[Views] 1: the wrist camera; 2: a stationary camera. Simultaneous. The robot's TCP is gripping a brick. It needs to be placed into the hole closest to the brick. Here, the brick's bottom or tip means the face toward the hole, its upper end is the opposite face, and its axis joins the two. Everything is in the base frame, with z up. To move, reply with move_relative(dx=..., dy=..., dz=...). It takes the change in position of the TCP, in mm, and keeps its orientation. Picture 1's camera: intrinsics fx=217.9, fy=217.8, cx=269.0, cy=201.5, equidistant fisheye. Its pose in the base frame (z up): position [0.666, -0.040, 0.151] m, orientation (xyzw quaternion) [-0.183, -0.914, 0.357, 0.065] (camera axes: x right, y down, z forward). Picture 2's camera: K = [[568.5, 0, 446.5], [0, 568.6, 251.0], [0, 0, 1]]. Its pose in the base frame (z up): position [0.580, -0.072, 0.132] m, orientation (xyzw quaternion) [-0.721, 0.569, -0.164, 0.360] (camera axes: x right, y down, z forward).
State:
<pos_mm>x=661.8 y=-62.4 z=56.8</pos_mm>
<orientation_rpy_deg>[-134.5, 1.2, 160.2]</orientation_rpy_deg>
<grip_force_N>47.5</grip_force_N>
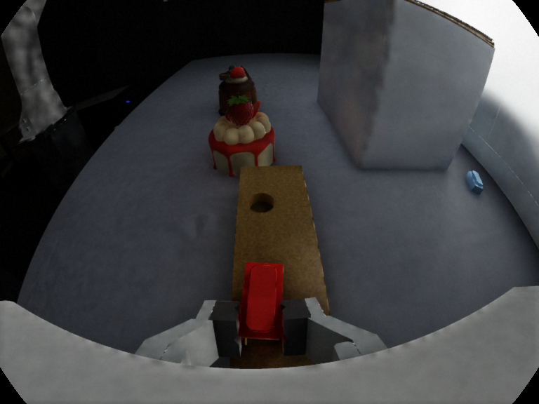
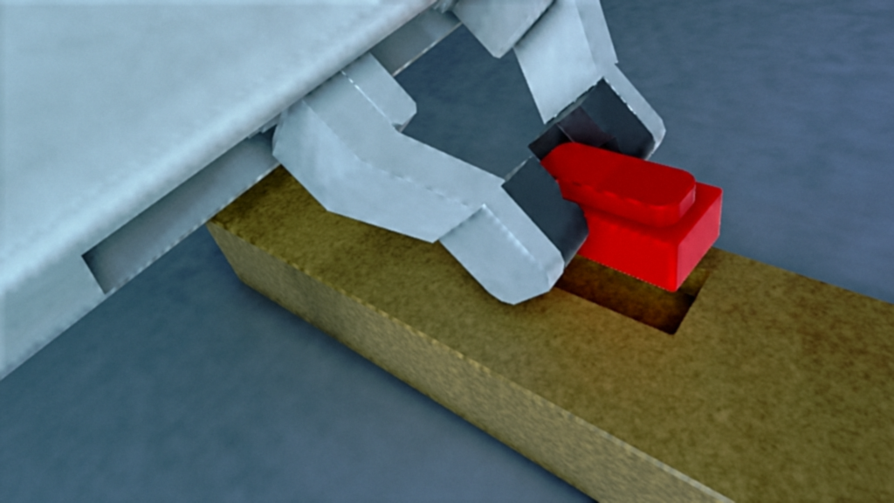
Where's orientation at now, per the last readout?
[-134.5, 1.2, 160.2]

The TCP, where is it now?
x=661.8 y=-62.4 z=56.8

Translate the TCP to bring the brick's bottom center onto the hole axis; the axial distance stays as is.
move_relative(dx=0.4, dy=0.8, dz=0.0)
